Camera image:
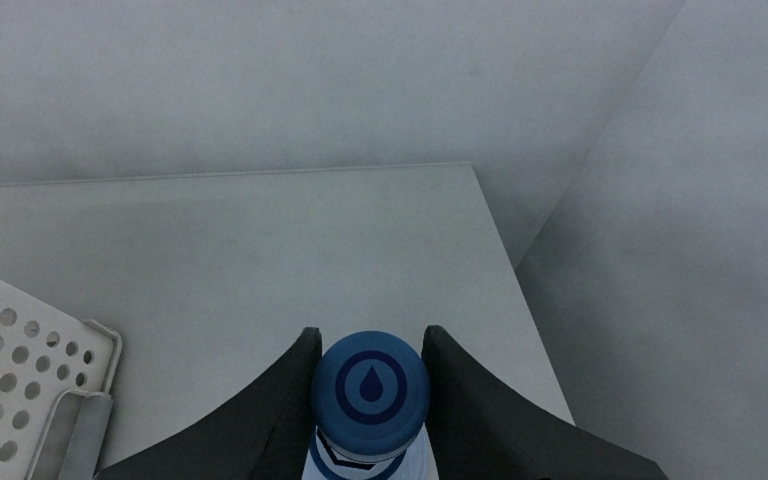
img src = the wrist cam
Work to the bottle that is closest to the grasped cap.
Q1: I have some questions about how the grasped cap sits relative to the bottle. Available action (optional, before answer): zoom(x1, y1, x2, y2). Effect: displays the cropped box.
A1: zoom(260, 250, 490, 480)
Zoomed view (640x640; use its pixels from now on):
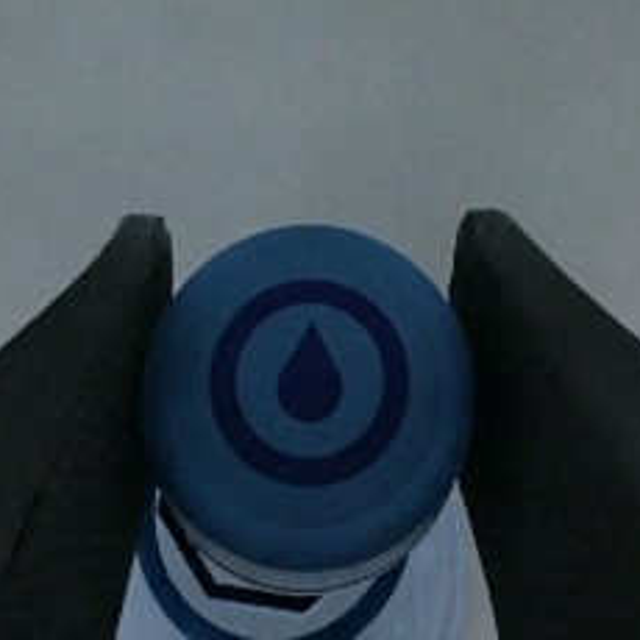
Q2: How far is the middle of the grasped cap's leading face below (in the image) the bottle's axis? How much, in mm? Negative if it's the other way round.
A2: -3.6
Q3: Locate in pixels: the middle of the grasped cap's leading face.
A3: (306, 415)
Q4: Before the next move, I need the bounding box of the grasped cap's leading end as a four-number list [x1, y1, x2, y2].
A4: [150, 265, 460, 596]
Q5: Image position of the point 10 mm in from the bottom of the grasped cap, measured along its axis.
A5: (309, 387)
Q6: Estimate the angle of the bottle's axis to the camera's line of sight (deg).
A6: 10.4
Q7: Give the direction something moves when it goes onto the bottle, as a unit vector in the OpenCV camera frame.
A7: [-0.05, 0.60, 0.80]
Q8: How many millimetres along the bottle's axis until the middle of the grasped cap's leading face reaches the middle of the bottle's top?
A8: Hard to tell when looking along the axis: about 8 to 21 mm. A side view would settle it.
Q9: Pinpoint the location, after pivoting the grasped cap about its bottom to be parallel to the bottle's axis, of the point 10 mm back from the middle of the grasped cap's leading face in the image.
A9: (309, 388)
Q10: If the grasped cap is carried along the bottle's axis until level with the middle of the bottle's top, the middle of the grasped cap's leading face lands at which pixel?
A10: (304, 439)
